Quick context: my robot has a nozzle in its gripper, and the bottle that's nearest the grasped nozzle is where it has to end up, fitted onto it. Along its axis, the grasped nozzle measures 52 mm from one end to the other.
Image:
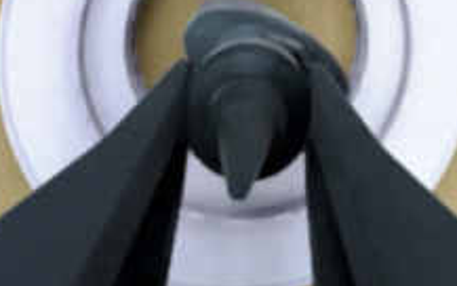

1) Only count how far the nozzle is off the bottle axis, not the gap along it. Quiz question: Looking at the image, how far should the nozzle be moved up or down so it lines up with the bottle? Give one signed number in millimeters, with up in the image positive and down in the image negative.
+1.4 mm

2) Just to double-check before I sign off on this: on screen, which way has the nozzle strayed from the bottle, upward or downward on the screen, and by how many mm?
Downward, 1.4 mm

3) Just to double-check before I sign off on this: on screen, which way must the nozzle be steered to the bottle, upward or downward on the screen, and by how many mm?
Upward, 1.4 mm

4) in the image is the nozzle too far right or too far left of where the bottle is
too far left

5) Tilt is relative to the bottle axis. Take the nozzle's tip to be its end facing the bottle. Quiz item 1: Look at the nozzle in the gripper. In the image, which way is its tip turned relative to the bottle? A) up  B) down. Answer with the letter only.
B

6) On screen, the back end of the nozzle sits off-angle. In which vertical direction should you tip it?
Down

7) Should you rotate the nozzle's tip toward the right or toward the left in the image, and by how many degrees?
Toward the left, 5.3°
